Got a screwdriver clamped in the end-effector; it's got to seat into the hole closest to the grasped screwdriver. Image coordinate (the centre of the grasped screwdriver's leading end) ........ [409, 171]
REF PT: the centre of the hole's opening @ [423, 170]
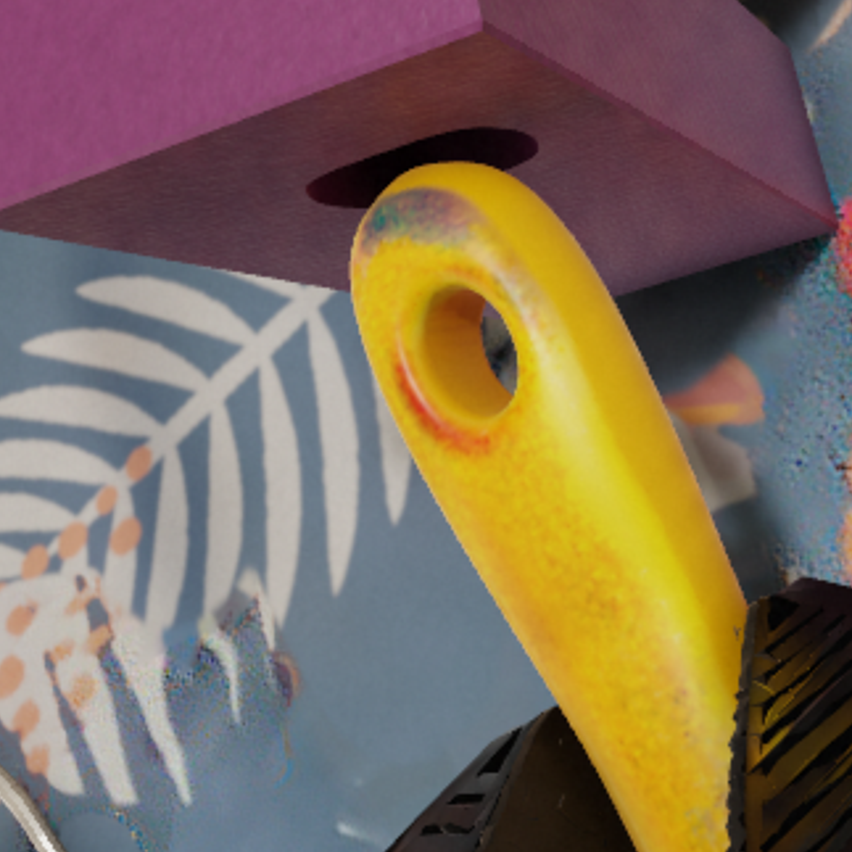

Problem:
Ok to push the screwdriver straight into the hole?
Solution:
No. Swing the screwdriver's back end 15° to the left, pivoting on its leading end. Shift the screwdriver 1.2 mm to the right and 10.1 mm further from the camera. Then guide it straight in.
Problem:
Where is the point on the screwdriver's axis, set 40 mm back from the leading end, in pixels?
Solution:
[641, 633]
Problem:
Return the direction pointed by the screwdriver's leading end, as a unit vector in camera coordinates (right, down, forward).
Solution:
[-0.46, -0.85, 0.26]
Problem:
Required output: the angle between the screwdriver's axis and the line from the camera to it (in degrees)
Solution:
73°
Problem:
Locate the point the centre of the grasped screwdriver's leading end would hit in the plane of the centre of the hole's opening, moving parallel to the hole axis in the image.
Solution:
[402, 138]
